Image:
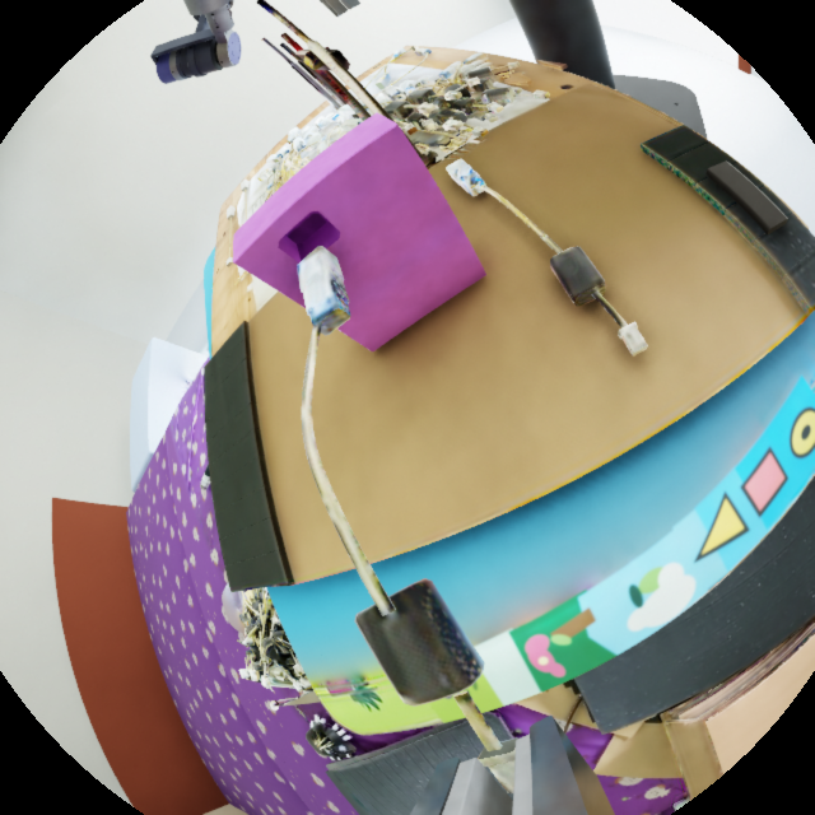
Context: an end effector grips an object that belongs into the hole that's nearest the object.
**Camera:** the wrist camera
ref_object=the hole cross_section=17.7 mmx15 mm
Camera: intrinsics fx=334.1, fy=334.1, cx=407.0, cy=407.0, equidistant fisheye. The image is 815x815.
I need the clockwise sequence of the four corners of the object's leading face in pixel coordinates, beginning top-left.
(294, 266), (320, 242), (338, 257), (313, 279)
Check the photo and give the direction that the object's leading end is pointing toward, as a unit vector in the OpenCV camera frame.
[-0.34, -0.82, 0.45]
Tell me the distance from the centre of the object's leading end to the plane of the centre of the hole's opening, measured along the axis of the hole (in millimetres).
5.8 mm
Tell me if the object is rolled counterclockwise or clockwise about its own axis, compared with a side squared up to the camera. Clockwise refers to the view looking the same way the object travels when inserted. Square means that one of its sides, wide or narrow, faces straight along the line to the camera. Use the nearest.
counterclockwise
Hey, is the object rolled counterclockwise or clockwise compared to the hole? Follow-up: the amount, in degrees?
counterclockwise, 1.5°
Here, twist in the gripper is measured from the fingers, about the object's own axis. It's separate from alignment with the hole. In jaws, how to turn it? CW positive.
+15.2°
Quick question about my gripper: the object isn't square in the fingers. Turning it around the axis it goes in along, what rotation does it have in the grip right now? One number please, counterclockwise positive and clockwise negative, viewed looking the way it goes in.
15.2°
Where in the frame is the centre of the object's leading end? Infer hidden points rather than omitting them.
(316, 261)
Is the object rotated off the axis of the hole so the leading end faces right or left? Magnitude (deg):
right, 0.9°
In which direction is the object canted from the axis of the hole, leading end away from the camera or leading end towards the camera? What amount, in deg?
away, 1.4°
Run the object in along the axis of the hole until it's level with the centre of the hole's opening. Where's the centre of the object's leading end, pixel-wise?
(313, 252)
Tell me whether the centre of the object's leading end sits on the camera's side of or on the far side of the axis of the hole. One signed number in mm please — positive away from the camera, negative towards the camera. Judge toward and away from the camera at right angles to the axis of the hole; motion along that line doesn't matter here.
5.7
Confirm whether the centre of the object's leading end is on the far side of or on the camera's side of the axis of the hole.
far side
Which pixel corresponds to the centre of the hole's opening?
(309, 239)
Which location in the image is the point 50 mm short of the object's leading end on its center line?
(353, 380)
